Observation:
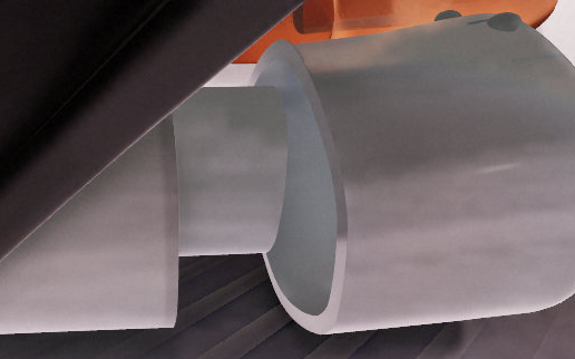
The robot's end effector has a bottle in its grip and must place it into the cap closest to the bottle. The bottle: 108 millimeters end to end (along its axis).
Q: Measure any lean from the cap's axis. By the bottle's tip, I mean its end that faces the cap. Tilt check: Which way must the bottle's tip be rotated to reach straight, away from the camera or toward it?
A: The tip must be rotated 4° toward the camera.
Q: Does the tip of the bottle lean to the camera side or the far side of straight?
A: It leans to the far side, by 4°.
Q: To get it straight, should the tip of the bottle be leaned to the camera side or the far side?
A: Lean it 4° to the camera side.
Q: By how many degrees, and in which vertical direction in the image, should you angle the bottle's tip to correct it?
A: 5° up
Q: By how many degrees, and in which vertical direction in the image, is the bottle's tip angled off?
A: 5° down
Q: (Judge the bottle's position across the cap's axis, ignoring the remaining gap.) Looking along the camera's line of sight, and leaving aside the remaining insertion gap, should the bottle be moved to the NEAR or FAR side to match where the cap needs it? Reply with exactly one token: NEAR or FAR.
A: FAR
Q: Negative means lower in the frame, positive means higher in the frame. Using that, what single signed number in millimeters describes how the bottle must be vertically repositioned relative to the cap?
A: -1.7 mm
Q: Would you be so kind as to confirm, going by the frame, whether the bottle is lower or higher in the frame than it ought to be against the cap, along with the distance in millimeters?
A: Higher, 1.7 mm
